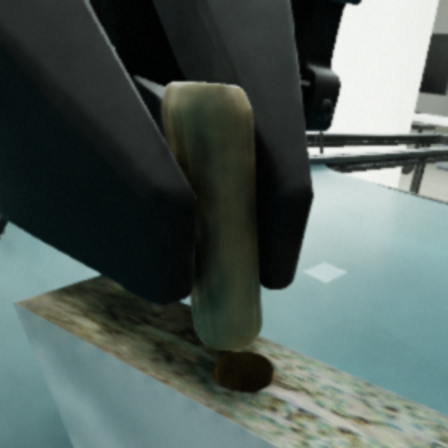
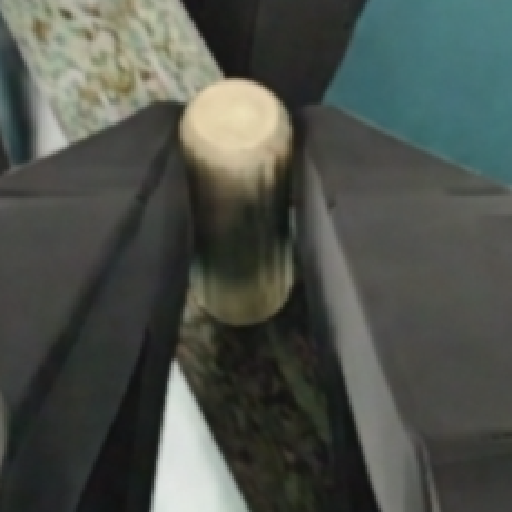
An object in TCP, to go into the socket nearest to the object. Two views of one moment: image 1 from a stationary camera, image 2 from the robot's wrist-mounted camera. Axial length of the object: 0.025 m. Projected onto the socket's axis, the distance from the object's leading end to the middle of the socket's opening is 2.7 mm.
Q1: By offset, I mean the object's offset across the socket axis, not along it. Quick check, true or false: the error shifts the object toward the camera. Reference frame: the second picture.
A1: True
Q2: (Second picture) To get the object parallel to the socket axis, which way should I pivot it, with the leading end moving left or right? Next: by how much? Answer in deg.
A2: right, 1°
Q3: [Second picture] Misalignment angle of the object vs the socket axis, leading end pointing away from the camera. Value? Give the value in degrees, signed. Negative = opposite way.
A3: +6
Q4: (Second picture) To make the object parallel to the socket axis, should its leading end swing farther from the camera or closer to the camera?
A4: closer
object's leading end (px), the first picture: [230, 340]
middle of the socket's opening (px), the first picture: [243, 371]
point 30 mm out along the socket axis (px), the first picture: [241, 43]
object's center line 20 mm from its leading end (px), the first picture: [212, 148]
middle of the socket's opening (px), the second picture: [240, 283]
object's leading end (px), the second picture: [241, 293]
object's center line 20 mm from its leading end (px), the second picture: [236, 149]
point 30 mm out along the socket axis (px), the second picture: [227, 28]
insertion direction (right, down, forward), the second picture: [0.05, 0.69, 0.73]
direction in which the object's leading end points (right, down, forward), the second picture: [0.03, 0.61, 0.79]
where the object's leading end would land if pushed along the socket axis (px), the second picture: [242, 314]
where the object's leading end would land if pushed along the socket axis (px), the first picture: [231, 358]
